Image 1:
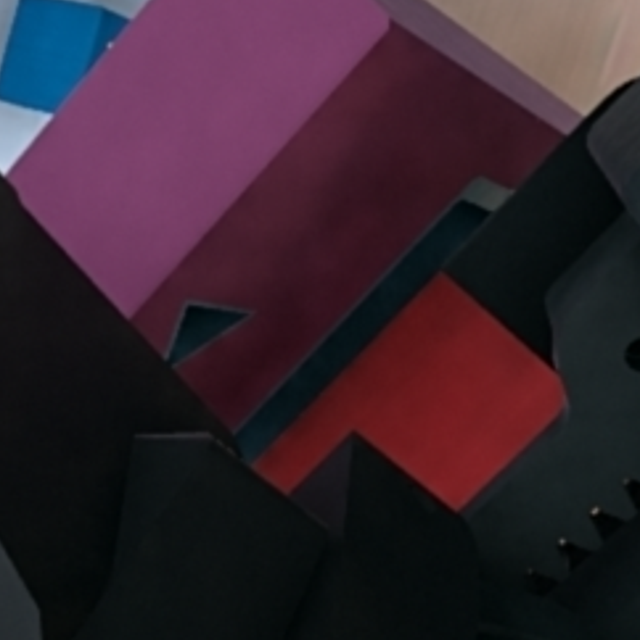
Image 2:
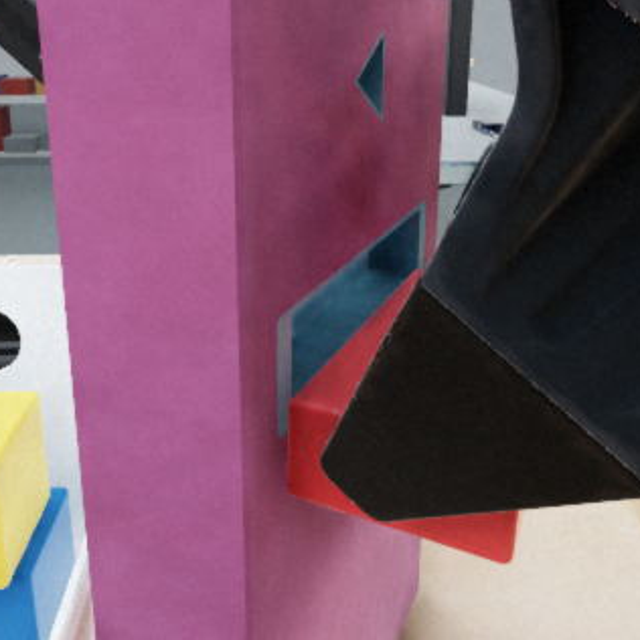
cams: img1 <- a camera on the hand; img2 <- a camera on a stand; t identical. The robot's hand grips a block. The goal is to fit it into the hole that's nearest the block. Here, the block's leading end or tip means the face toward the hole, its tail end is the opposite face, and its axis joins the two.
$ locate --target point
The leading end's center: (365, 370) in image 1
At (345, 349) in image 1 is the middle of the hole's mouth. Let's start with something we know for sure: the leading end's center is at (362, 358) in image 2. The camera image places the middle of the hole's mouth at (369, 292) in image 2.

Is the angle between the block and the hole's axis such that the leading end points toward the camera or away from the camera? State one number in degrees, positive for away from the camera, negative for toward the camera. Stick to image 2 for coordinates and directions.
-0.6
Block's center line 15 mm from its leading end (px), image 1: (421, 439)
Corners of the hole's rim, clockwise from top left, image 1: (460, 197), (502, 215), (246, 478), (189, 482)
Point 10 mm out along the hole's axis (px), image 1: (383, 397)
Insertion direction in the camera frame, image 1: [-0.60, -0.71, 0.38]
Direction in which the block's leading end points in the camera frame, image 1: [-0.61, -0.70, 0.37]
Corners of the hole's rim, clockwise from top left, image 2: (291, 315), (420, 208), (417, 277), (291, 419)
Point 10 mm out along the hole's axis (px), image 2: (425, 301)
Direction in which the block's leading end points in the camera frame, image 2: [-0.90, -0.12, 0.41]
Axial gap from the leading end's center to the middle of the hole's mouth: 0.3 mm
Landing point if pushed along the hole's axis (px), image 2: (360, 358)
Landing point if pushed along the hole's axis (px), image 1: (363, 368)
